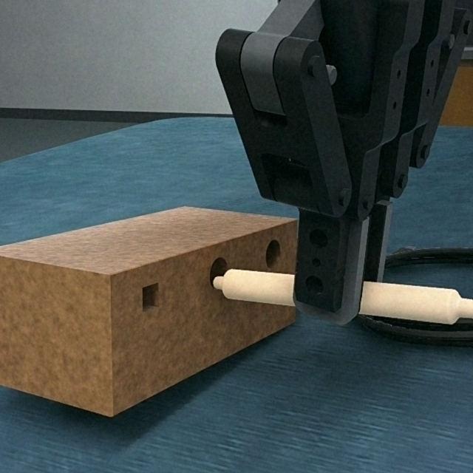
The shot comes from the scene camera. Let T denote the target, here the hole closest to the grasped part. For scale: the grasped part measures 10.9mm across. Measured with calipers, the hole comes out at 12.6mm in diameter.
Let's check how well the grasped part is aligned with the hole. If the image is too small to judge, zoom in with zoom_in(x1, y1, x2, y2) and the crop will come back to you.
zoom_in(180, 220, 320, 360)
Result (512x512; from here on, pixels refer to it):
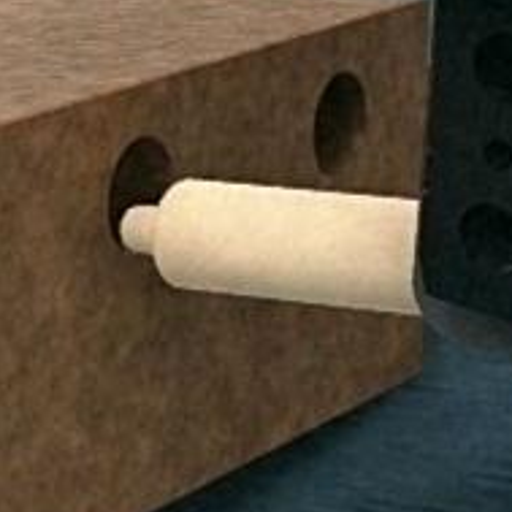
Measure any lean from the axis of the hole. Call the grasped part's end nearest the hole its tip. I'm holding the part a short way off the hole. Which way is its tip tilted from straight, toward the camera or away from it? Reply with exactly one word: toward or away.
away
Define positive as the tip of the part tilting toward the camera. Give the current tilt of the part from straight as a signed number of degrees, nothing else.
-3
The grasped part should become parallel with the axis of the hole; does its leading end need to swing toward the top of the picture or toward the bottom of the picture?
up
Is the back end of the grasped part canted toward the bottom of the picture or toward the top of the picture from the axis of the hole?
up
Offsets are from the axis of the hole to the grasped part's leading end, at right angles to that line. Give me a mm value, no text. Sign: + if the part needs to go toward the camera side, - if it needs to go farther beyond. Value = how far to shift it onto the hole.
-5.5
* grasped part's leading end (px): (129, 228)
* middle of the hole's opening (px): (140, 195)
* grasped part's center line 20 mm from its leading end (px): (295, 245)
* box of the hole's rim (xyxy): [107, 135, 173, 255]
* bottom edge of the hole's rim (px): (131, 255)
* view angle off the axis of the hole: 58°
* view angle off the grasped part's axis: 55°
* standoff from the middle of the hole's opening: 2.7 mm
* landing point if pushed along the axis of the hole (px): (107, 224)
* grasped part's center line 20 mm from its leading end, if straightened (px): (298, 255)
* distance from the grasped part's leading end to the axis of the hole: 6.5 mm
